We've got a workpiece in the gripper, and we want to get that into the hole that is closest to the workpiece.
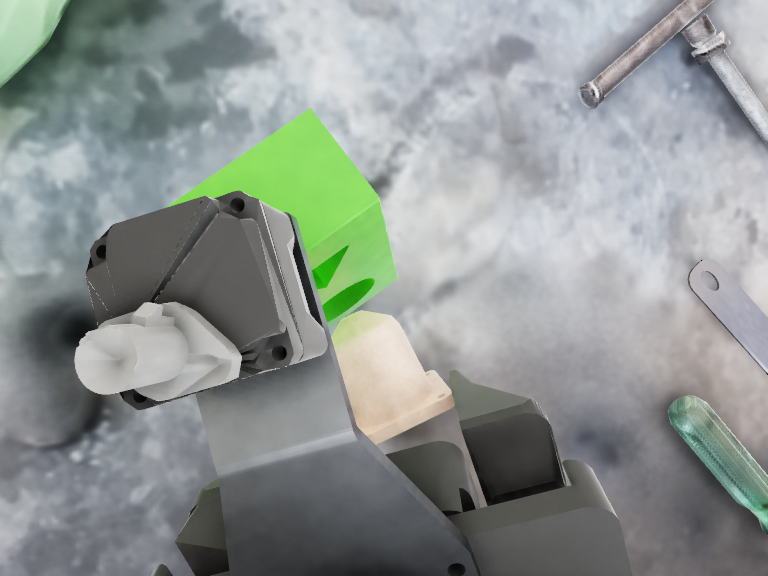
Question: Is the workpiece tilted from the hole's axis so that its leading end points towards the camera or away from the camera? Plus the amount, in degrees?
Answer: 17.8° towards

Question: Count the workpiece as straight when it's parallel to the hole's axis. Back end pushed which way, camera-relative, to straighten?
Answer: Toward the camera.

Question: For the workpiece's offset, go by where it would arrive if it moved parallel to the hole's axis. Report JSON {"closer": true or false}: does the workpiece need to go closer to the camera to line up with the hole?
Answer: {"closer": false}

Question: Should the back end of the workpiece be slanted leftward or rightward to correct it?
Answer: It should be slanted rightward.

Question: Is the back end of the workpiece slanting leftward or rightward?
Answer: It slants leftward.

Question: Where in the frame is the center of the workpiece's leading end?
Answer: (351, 315)

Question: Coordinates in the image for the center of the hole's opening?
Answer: (341, 303)

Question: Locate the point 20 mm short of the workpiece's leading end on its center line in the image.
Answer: (373, 362)

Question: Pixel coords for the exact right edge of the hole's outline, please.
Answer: (374, 280)

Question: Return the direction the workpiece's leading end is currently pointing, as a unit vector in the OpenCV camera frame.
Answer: [-0.42, -0.90, -0.08]

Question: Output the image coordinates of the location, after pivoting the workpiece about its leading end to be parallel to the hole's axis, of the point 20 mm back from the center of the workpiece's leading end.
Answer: (382, 358)

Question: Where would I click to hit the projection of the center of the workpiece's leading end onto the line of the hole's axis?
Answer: (352, 320)

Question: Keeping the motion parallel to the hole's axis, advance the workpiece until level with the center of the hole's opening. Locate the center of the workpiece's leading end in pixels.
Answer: (339, 298)

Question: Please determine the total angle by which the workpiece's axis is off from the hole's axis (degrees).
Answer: 20.3
